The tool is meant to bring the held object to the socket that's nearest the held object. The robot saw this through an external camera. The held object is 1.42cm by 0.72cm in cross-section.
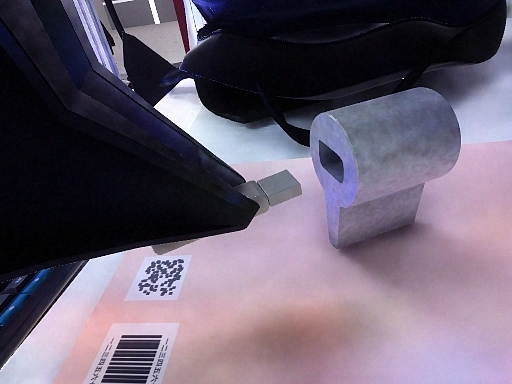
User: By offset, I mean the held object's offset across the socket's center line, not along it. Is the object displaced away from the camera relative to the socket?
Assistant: Yes
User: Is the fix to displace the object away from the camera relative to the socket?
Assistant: No
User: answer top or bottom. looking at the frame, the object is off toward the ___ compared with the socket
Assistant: bottom
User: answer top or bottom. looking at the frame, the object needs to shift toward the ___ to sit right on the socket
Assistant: top
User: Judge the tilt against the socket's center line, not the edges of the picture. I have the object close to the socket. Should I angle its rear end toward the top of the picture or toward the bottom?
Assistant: Top
